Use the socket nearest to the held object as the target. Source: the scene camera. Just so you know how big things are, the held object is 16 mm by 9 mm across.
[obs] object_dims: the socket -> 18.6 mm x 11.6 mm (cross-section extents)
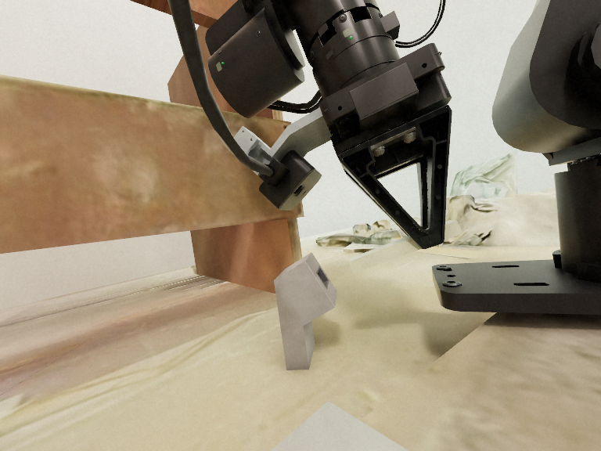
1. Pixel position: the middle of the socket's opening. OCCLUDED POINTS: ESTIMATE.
(323, 276)

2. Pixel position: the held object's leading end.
(351, 265)

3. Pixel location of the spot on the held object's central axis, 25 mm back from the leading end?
(384, 253)

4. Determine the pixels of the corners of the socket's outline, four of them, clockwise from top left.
(320, 267), (328, 279), (326, 287), (317, 273)

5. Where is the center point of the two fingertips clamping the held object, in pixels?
(426, 241)

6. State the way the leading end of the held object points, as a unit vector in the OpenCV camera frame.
[-0.89, 0.39, 0.25]

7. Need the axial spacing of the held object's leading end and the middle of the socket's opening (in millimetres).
23.2

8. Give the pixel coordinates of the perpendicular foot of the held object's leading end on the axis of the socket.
(348, 261)

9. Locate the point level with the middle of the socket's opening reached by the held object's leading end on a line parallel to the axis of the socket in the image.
(325, 281)

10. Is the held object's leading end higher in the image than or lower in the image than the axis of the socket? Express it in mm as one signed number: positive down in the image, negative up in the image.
3.8

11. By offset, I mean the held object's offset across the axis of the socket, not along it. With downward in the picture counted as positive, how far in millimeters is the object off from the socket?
+3.8 mm

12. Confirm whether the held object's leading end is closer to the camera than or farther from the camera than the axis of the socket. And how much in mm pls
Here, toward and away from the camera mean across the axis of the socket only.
Hard to tell from this view: probably between 13.0 mm closer and 2.0 mm farther. I'd look again from closer, or from another side.

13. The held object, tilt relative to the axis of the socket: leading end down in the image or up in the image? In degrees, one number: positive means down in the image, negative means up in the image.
-10

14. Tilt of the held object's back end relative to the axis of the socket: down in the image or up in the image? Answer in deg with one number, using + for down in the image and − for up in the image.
10

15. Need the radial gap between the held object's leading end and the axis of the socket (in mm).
3.9
